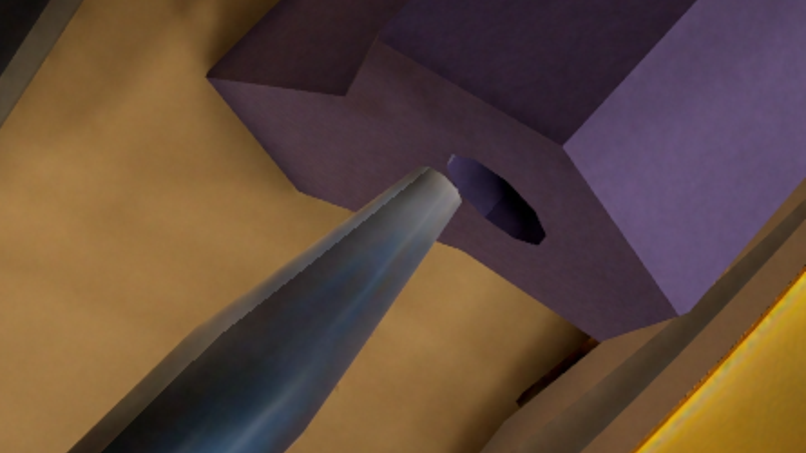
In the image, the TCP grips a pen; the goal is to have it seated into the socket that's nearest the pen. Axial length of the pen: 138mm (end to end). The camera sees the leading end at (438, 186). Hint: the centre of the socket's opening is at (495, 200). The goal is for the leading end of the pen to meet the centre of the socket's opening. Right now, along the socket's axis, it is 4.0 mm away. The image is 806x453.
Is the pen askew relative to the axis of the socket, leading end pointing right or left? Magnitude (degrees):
0°
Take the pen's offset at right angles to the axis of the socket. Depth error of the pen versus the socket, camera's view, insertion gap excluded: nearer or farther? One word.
nearer
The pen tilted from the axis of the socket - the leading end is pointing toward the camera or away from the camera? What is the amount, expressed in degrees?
7° away
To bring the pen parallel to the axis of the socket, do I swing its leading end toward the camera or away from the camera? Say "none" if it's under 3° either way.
toward
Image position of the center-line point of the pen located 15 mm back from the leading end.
(296, 337)
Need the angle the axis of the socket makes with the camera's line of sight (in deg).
71
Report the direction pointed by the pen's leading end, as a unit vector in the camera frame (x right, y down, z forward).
[0.67, -0.67, 0.32]
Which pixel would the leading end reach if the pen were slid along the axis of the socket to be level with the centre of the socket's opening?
(476, 146)
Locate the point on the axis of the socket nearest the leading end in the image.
(459, 238)
